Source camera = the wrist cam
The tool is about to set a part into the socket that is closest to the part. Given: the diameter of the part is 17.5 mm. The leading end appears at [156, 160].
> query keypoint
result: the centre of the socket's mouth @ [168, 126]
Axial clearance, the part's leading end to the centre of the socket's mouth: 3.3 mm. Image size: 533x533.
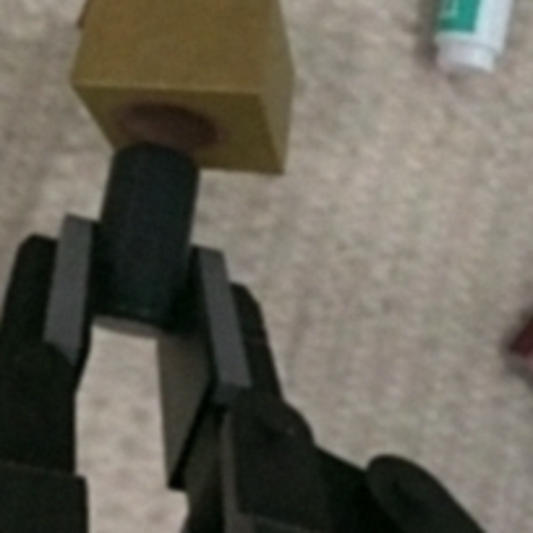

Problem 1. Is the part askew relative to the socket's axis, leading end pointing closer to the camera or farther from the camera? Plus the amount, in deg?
0.5° closer
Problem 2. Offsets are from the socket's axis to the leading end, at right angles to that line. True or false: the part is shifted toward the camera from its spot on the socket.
False
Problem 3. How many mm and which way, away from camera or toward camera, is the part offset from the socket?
9 mm away from the camera.
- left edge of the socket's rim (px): [120, 117]
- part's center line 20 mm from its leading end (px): [138, 262]
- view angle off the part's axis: 68.5°
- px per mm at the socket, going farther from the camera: 2.2
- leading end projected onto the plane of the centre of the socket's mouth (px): [159, 144]
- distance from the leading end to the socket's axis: 9 mm
